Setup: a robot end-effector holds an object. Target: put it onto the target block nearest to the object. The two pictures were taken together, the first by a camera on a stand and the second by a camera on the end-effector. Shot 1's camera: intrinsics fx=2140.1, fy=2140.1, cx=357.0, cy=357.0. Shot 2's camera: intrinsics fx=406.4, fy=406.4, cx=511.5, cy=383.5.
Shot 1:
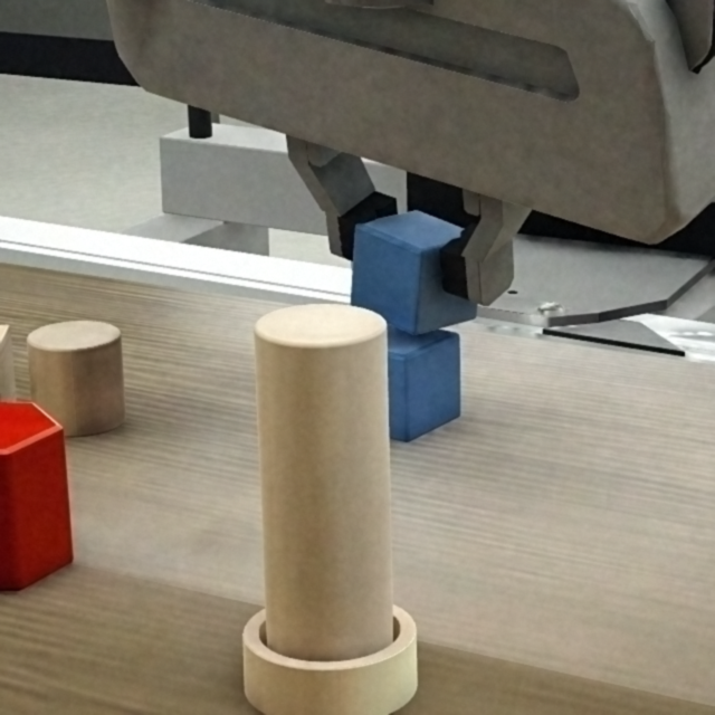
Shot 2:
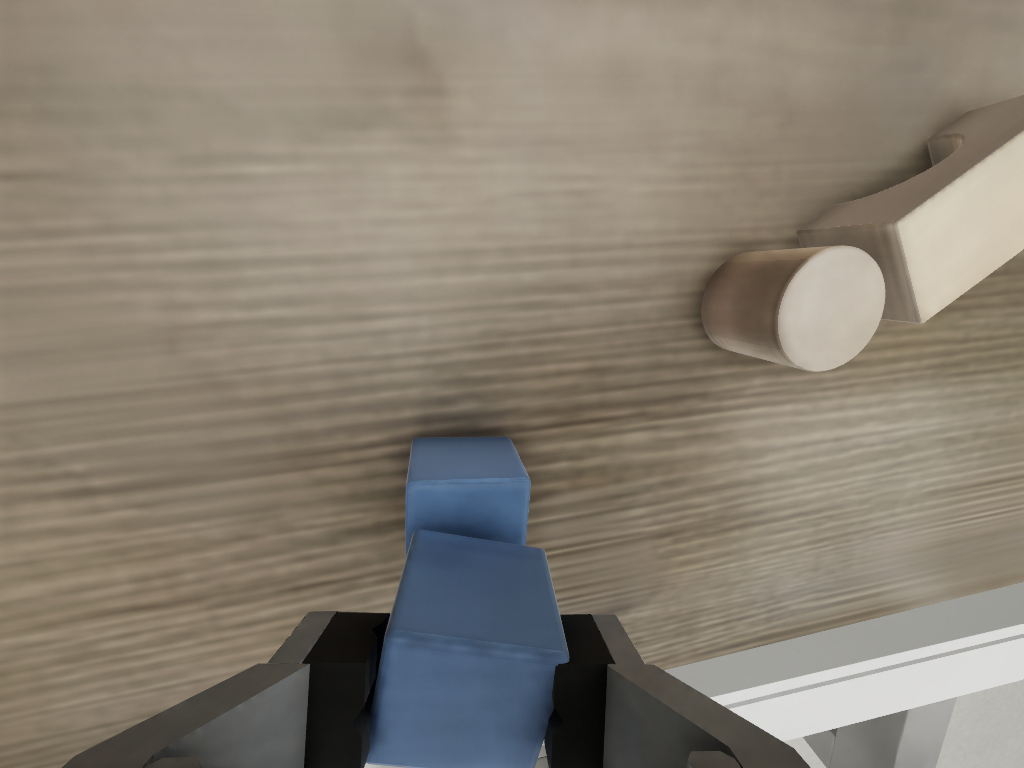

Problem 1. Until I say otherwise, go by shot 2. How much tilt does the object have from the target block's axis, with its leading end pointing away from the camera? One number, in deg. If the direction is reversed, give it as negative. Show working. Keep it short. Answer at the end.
Leading end at [469, 588]
20 mm back along its center line: [463, 672]
If it were straight, that would be at [477, 670]
The difference has a component of 0.3 px away from the camera
At about 4.32 px/mm, that's 0.3 / 4.32 = 0.1 mm
Its rear end leans asin(0.1 / 20) = 0° that way
Answer: 0

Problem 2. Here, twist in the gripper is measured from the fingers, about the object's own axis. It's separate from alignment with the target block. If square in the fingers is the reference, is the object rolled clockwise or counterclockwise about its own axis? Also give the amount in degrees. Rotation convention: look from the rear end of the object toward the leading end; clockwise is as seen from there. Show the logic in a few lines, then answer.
Across its leading end, its midline runs from [403, 579] to [532, 597]
Square in the fingers, that would run from [403, 587] to [533, 589]
So it's rolled about 9° clockwise
Answer: clockwise, 9°

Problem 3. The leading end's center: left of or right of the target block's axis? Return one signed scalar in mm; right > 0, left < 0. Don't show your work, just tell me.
-1.0

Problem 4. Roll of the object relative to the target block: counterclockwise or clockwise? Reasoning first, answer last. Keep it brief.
Across its leading end, its midline runs from [403, 579] to [532, 597]
Matched to the target block, that would run from [403, 587] to [533, 588]
So it's rolled about 9° clockwise
Answer: clockwise

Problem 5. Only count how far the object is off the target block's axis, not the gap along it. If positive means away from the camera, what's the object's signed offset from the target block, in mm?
+9.2 mm

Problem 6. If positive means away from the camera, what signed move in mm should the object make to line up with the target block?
-9.2 mm

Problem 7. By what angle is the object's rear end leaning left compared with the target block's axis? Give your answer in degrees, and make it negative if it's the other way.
+7
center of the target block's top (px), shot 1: [396, 336]
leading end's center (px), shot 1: [412, 313]
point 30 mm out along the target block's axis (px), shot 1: [394, 241]
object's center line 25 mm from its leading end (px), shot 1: [420, 237]
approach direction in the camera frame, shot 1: [0.02, 0.95, 0.32]
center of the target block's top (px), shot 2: [468, 539]
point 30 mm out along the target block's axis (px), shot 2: [481, 654]
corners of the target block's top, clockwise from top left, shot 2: [404, 484], [532, 479], [524, 588], [405, 598]
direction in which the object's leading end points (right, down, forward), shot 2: [-0.05, -0.27, 0.96]
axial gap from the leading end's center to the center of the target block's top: 4.7 mm
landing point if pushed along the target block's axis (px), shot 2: [467, 573]
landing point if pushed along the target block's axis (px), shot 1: [413, 328]

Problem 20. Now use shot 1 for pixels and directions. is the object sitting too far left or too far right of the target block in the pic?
too far right

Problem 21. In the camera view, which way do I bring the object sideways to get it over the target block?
To the left

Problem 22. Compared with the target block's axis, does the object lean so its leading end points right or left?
left

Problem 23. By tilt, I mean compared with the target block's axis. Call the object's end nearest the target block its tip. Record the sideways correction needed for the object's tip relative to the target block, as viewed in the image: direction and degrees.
Right, 6°
